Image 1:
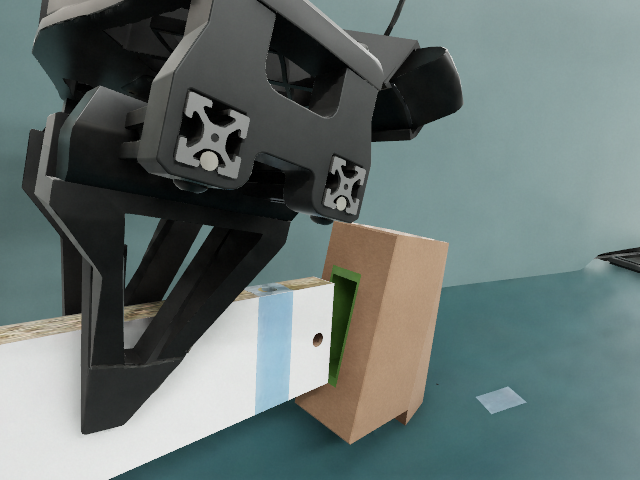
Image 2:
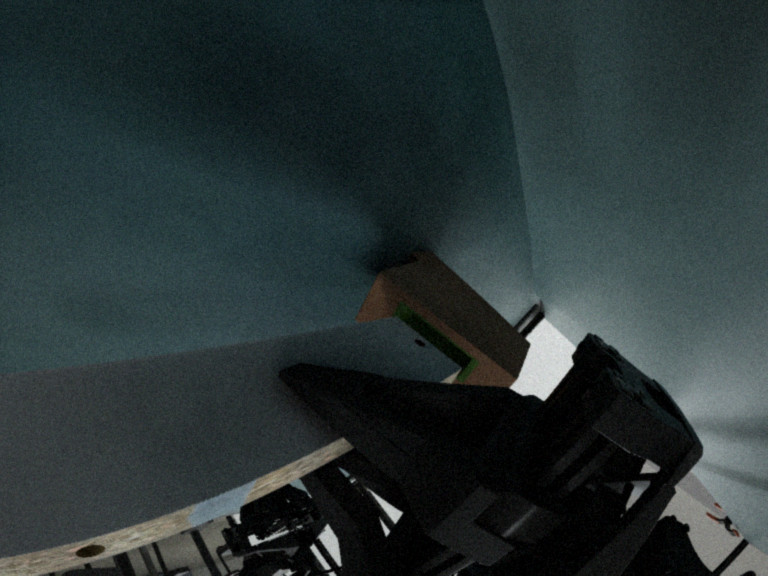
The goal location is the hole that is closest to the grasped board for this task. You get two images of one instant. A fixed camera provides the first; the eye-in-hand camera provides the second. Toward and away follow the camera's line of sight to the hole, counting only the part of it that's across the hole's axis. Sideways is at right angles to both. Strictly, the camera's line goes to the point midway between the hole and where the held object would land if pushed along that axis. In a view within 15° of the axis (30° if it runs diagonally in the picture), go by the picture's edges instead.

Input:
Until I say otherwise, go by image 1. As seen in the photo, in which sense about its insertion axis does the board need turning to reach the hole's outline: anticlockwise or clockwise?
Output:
clockwise
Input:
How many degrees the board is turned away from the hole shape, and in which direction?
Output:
4° counterclockwise
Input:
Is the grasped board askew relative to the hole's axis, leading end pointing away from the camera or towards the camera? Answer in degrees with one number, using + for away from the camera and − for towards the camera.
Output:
-8
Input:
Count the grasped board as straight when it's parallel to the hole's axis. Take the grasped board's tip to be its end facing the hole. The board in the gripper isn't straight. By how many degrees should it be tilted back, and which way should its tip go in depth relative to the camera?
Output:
8°, tip away from the camera
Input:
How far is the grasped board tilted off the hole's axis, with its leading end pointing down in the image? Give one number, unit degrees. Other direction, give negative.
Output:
-5
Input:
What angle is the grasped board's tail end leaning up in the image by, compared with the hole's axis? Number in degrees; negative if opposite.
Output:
-5
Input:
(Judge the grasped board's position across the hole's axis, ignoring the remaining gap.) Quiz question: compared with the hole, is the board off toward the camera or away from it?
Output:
Toward it
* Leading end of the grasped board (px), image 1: x=320, y=329
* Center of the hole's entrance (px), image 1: x=334, y=325
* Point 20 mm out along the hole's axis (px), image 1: x=309, y=329
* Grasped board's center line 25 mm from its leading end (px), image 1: x=281, y=340
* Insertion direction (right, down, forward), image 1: [0.66, 0.07, 0.75]
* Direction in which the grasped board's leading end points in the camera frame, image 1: [0.74, -0.05, 0.67]
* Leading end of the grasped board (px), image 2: x=422, y=351
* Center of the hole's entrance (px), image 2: x=432, y=342
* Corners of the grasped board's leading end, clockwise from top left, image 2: x=396, y=316, x=462, y=368, x=448, y=387, x=386, y=335
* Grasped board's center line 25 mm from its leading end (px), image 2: x=399, y=359
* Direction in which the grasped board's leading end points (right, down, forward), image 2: [0.58, -0.03, 0.82]
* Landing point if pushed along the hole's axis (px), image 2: x=430, y=344
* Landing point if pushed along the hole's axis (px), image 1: x=336, y=326
